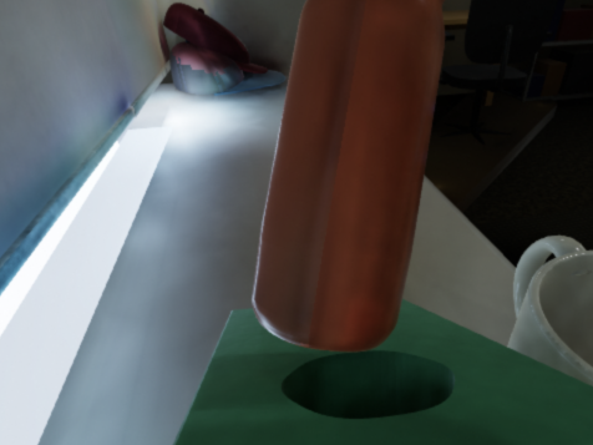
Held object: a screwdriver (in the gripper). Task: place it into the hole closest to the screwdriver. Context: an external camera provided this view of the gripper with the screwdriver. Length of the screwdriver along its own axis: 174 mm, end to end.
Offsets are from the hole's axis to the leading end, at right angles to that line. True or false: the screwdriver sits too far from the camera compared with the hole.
True
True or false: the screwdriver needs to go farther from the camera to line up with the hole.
False
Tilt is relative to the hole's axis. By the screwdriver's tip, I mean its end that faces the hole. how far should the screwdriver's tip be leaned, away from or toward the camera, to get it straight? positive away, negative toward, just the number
-5°
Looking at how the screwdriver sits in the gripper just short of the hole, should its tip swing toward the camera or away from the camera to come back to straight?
Its tip should swing 5° toward the camera.
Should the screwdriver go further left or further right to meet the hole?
right
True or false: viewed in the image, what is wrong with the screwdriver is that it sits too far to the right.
False
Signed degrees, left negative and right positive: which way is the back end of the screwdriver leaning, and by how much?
+12°
